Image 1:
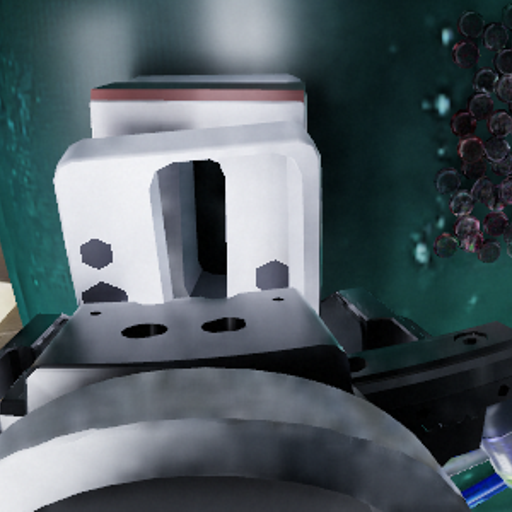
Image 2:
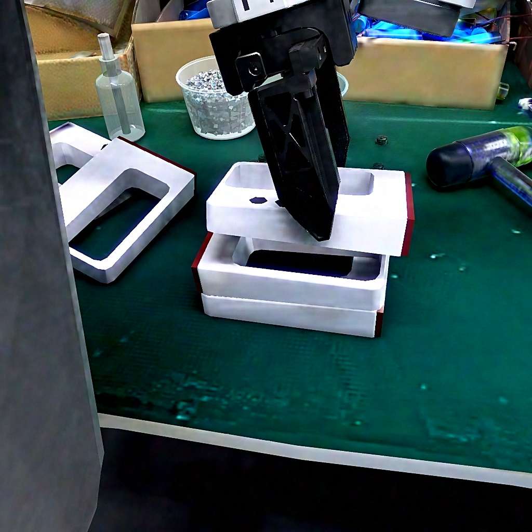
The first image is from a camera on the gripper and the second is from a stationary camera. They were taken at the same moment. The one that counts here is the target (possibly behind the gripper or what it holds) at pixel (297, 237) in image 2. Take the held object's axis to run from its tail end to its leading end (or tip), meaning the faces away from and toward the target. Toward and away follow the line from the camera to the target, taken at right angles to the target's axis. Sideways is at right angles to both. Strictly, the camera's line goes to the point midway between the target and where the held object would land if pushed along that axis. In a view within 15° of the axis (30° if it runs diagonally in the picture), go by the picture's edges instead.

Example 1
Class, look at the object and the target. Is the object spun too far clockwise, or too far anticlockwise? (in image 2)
anticlockwise
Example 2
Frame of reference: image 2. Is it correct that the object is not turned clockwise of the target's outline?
Yes
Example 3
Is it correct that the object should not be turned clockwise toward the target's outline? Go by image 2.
No
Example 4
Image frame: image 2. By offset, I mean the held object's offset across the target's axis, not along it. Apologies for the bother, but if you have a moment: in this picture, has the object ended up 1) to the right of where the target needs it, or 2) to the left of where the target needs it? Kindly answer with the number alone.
1
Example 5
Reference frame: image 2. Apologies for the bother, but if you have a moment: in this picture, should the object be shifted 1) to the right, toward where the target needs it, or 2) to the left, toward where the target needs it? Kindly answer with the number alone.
2
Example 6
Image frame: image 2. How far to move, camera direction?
2 mm toward the camera.
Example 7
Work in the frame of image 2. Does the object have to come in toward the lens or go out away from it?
in
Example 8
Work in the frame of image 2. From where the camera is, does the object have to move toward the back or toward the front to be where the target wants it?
front
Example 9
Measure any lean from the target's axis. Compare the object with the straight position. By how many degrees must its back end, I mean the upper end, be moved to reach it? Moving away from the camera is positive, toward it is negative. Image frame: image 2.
-13°
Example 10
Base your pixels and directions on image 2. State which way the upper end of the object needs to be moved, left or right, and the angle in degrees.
Left, 5 degrees
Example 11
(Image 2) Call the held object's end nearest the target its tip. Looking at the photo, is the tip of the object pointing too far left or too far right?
It's pointing too far left.
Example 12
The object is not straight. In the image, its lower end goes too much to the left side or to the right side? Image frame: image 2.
left
